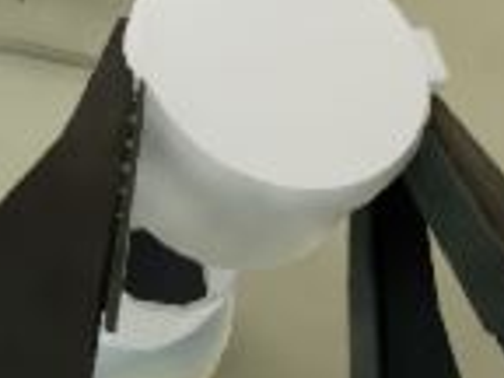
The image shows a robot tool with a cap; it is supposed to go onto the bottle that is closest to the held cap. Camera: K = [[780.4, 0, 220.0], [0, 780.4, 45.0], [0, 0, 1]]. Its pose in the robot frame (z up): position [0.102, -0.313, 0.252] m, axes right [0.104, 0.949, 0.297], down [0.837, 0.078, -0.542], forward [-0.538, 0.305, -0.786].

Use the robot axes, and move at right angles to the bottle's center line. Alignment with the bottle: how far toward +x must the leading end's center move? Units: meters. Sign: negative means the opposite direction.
0.0040
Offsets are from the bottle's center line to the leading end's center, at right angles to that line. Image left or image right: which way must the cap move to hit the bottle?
Image left
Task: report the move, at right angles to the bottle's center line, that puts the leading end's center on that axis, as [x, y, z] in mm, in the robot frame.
[4.0, -6.7, 0.0]
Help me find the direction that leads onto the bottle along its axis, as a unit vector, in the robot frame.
[0.00, 0.00, -1.00]
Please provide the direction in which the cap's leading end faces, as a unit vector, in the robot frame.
[0.02, 0.05, -1.00]
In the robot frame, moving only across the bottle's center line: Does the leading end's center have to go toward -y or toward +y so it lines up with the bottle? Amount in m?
0.0067 m -y
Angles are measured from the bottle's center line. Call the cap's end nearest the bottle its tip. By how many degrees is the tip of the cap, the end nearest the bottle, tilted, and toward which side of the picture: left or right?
3° to the right
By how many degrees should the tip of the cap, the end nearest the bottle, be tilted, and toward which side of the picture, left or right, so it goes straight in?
3° to the left
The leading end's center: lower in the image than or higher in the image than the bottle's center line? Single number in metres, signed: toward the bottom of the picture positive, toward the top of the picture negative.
-0.0047
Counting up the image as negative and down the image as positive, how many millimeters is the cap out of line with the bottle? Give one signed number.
-4.7 mm
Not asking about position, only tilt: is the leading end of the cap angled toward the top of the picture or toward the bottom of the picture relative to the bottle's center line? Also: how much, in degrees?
1 degree down
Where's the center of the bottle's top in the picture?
(167, 213)
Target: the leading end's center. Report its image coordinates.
(231, 149)
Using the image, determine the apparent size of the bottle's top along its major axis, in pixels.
197
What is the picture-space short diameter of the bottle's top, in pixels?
180
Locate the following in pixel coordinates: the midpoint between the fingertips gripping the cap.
(259, 74)
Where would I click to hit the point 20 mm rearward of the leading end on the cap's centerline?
(265, 89)
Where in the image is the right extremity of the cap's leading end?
(347, 163)
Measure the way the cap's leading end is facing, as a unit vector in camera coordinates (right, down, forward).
[-0.25, 0.56, 0.79]
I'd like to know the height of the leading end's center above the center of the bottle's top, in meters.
0.0194
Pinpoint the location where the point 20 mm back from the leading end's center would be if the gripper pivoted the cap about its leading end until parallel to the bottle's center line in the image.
(271, 91)
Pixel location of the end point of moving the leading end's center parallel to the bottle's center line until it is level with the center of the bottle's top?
(199, 194)
